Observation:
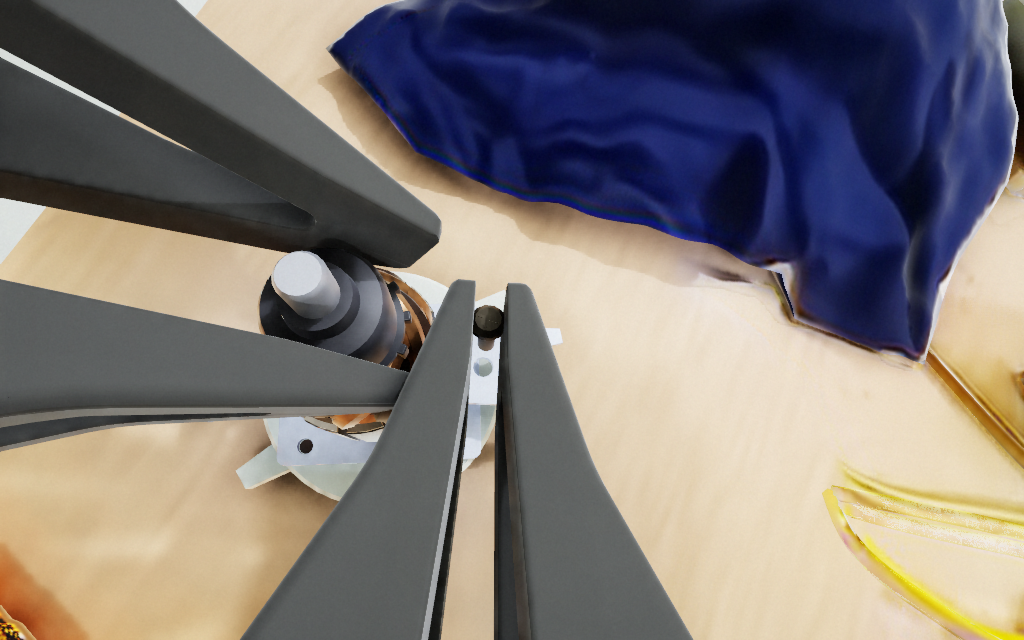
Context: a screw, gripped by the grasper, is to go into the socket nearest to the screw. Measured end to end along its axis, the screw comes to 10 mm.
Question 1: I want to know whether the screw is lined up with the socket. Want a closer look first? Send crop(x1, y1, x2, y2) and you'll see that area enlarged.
crop(420, 330, 530, 440)
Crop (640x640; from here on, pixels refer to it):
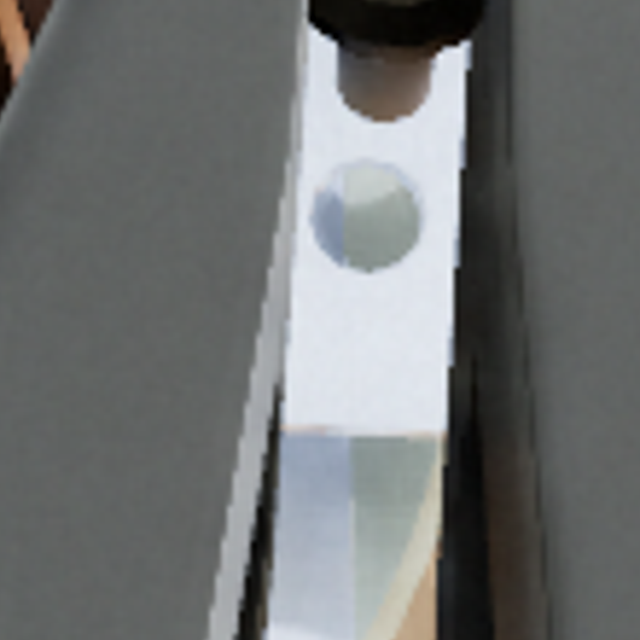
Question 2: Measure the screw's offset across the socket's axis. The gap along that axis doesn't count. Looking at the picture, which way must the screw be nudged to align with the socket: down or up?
Up
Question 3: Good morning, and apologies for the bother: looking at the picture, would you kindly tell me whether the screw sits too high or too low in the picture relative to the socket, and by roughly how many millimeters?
Too low, by 2 mm
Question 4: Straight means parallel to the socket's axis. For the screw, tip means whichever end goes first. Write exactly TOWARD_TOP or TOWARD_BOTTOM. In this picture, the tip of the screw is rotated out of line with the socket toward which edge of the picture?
TOWARD_BOTTOM
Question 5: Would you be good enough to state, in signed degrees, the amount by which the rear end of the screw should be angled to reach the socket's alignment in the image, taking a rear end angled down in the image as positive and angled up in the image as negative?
+9°
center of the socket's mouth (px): (366, 215)
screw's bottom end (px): (383, 84)
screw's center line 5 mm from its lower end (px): (390, 12)
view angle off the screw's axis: 23°
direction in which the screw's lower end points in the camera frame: [-0.08, 0.43, 0.90]
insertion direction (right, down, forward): [-0.09, 0.28, 0.96]
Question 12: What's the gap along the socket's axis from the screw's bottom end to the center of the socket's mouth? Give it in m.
Can't tell exactly when looking along the axis: probably 0.018 to 0.031 m. A look from the side would settle it.
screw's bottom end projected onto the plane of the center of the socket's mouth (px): (350, 259)
